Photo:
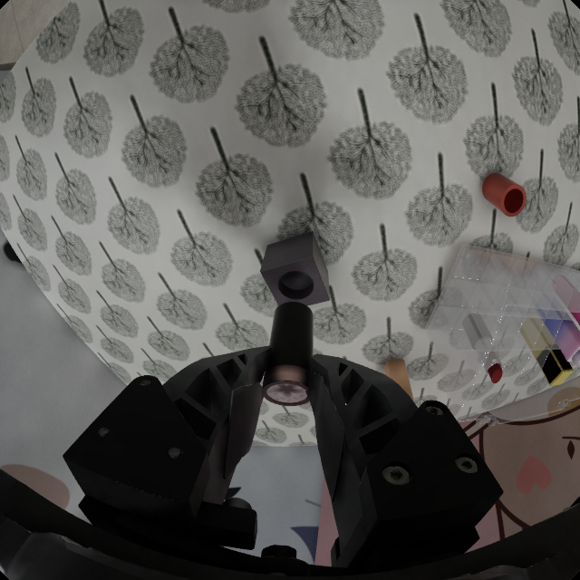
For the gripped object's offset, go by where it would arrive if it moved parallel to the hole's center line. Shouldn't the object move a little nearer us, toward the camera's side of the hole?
No
